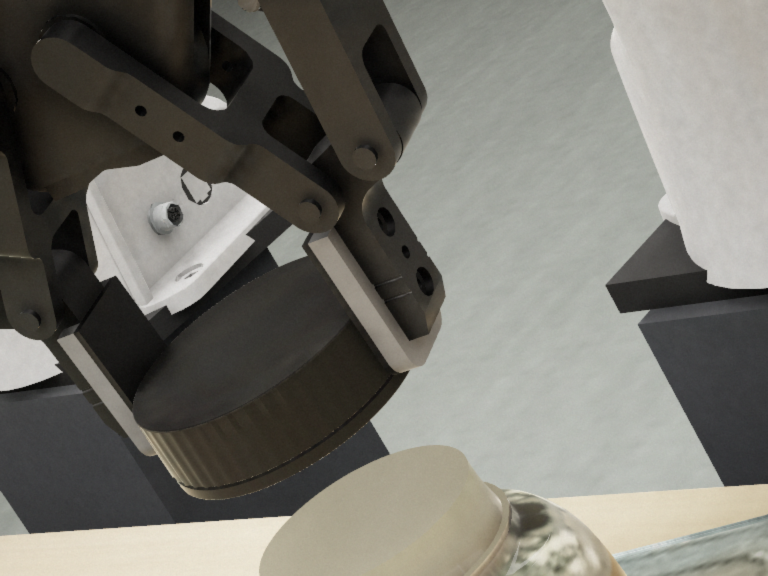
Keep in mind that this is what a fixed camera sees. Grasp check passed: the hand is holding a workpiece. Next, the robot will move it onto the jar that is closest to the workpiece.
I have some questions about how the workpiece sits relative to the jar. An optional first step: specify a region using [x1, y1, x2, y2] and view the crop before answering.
[130, 126, 580, 576]
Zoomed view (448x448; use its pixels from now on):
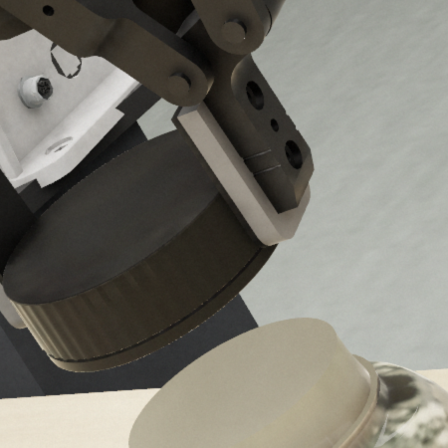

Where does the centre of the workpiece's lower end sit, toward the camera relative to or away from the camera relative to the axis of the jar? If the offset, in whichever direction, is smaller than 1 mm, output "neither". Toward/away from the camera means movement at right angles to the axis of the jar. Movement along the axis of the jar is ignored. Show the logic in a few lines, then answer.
Lower end at (166, 276), jar at (231, 389)
Gap along the axis ≈ 33.6 mm
Pushed straight on, it lands at (238, 394)
Its miss has a component of 8.0 px toward the camera
Scale that way ≈ 1.72 px/mm
Offset = 8.0 / 1.72 = 4.7 mm
=> Toward

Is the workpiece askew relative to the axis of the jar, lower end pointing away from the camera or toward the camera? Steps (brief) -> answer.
If it were straight, the workpiece would be seen about 70° from end-on
It's seen about 67° from end-on
Its rear end leans 70 - 67 = 3° toward the camera, so its lower end points away from the camera
=> Away

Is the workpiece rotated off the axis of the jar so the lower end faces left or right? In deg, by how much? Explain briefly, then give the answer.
Lower end at (166, 276)
10 mm back along its center line: (142, 242)
If it were straight, that would be at (144, 240)
The difference has a component of 2.6 px left
At about 4.5 px/mm, that's 2.6 / 4.5 = 0.6 mm
Its rear end leans asin(0.6 / 10) = 3° that way, so its lower end points right
=> Right, 3°
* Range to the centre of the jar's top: 49.1 cm
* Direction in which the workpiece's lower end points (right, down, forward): [0.51, 0.77, 0.37]
